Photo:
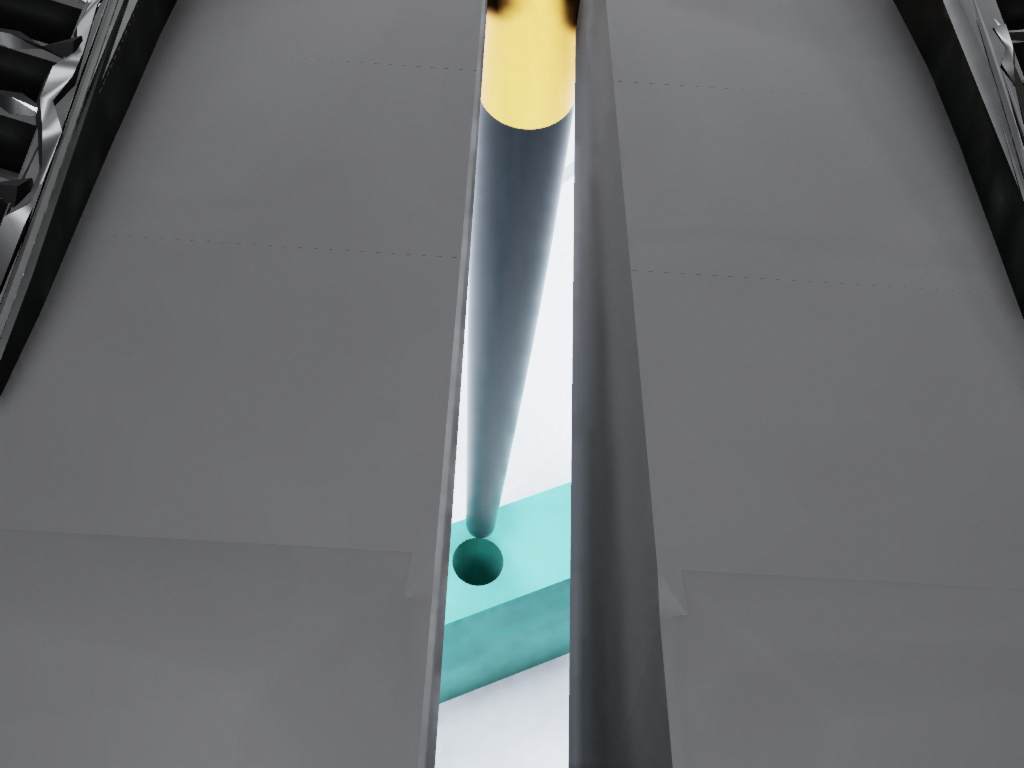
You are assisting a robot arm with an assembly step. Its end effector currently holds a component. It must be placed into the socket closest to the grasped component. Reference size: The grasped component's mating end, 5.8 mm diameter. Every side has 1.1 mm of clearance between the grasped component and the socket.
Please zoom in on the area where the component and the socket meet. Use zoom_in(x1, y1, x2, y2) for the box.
zoom_in(380, 430, 570, 620)
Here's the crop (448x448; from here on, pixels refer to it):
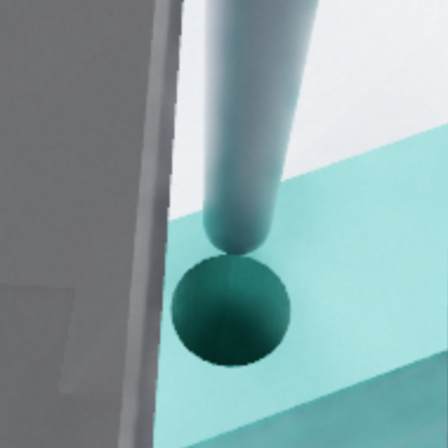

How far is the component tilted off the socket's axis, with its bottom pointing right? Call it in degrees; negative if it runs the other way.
0

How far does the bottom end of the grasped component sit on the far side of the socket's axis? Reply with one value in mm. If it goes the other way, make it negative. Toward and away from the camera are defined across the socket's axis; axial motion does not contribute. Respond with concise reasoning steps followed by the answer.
Bottom at (236, 231), socket at (230, 310)
Gap along the axis ≈ 3.0 mm
Pushed straight in, it lands at (234, 249)
Its miss has a component of 60.3 px away from the camera
Scale that way ≈ 13.77 px/mm
Offset = 60.3 / 13.77 = 4.4 mm
=> +4.4

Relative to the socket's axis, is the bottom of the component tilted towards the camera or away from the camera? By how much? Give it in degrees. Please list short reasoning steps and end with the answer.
If it were straight, the component would be seen about 24° from end-on
It's seen about 18° from end-on
Its tail end leans 24 - 18 = 6° towards the camera, so its bottom points away from the camera
=> 6° away
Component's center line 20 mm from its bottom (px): (247, 131)
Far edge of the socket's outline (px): (236, 254)
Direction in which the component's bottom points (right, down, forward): [-0.06, 0.41, 0.91]
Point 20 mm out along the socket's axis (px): (244, 185)
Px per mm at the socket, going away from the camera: 13.9
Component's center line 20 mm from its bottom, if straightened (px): (250, 99)
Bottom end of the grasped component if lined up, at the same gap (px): (232, 292)
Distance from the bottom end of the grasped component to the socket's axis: 4.4 mm
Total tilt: 6°
